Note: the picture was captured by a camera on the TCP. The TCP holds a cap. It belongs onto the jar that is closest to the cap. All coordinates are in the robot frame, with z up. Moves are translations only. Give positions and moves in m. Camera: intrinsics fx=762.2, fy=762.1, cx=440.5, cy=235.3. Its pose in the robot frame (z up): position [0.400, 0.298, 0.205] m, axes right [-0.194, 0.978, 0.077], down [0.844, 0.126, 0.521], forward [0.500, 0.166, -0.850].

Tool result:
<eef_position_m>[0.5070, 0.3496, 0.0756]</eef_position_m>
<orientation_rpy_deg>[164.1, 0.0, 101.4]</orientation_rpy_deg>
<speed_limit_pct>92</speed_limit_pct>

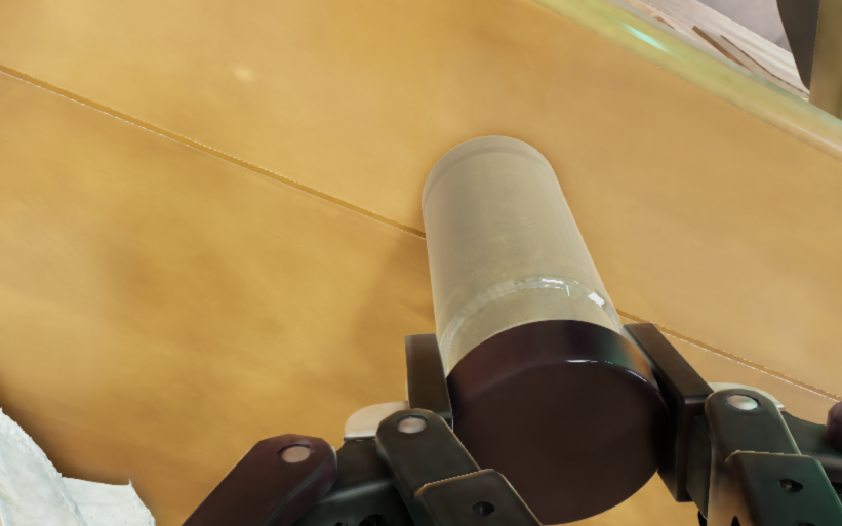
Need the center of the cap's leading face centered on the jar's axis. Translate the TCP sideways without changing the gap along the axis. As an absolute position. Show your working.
Now at [0.5070, 0.3496, 0.0756]
Move by [0.0023, 0.0013, 0.0000]
x: 0.5070 + 0.0023 = 0.5093
y: 0.3496 + 0.0013 = 0.3509
z: 0.0756 + 0.0000 = 0.0756
Final answer: [0.5093, 0.3509, 0.0756]

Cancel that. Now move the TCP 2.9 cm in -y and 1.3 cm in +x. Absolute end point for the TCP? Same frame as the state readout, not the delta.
[0.5200, 0.3206, 0.0756]
